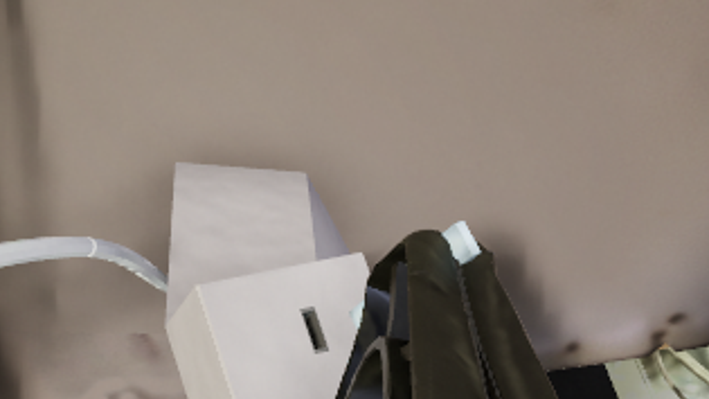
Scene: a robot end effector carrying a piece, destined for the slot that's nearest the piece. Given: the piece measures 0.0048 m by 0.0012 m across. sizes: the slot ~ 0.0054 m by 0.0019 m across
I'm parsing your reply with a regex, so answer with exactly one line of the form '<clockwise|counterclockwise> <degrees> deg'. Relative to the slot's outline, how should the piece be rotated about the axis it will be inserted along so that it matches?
clockwise 7 deg

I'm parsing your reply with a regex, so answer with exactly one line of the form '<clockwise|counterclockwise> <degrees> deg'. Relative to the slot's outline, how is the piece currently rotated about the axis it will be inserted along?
counterclockwise 7 deg

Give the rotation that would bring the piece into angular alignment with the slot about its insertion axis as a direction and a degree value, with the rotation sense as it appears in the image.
clockwise 7 deg

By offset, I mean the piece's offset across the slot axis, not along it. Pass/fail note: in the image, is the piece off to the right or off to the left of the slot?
Off to the right

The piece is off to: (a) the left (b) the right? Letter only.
b

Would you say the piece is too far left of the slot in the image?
No
